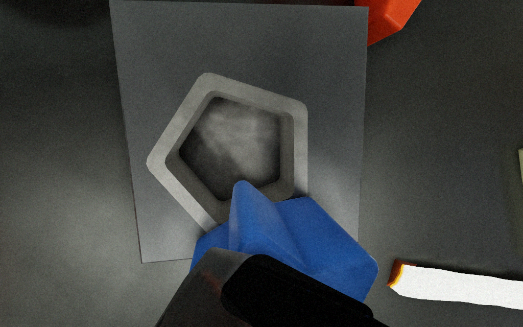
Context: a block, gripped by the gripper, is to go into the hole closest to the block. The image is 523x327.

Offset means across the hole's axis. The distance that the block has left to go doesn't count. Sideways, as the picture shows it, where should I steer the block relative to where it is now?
Further left

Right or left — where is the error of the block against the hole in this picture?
Right

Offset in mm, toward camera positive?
-29 mm
